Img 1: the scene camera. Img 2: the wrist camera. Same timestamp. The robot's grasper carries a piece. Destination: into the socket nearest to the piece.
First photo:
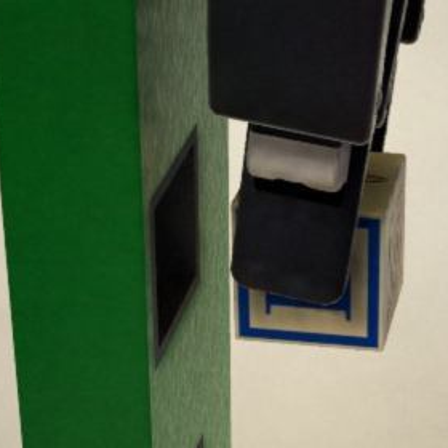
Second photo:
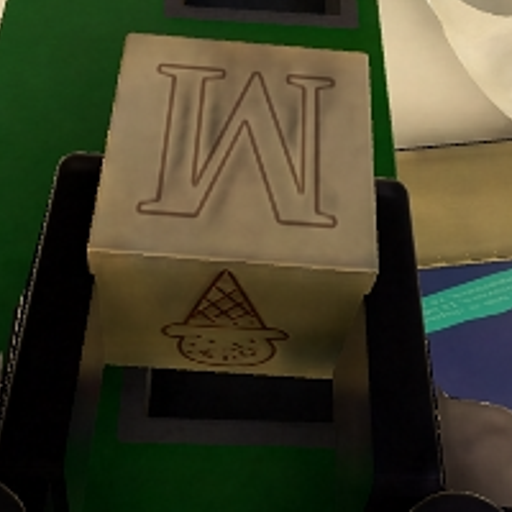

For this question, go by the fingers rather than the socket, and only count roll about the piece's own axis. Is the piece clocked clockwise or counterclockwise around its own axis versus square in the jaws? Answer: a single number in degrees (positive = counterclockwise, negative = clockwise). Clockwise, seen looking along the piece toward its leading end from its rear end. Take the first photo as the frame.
-0.4
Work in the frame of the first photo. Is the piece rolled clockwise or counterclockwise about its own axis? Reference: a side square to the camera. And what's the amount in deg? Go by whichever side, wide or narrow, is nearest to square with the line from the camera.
Counterclockwise, 26.2 degrees
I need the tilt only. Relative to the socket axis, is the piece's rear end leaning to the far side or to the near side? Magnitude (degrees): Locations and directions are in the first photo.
Near side, 1.1 degrees
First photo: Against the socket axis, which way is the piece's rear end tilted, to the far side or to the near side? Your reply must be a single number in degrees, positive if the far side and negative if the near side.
-1.1
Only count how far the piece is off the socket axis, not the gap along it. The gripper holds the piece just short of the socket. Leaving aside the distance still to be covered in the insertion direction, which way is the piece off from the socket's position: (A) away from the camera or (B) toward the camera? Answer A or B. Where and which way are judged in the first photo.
A
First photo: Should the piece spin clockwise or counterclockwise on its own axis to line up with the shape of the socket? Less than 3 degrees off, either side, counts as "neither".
neither
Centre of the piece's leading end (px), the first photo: (248, 239)
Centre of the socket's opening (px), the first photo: (176, 244)
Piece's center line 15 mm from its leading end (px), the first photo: (323, 245)
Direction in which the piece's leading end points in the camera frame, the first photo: [-0.99, -0.08, 0.15]
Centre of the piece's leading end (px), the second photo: (225, 263)
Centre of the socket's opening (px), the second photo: (259, 313)
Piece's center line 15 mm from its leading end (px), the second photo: (233, 206)
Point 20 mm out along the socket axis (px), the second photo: (272, 243)
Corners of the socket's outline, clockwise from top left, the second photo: (161, 216), (357, 225), (371, 424), (143, 417)
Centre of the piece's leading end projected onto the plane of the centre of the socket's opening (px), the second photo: (220, 309)
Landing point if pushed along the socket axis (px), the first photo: (183, 233)
